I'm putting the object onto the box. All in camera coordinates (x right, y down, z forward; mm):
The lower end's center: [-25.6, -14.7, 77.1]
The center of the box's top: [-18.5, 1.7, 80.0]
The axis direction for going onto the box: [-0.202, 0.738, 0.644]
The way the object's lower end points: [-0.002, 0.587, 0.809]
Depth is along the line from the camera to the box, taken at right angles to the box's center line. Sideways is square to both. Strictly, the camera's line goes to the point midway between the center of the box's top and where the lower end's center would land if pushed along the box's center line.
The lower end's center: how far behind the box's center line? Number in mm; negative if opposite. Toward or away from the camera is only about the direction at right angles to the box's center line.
10.3
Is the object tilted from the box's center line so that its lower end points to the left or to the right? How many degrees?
13 deg right
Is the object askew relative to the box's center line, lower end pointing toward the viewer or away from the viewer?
Away
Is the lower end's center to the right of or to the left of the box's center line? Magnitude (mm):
8.1 mm left
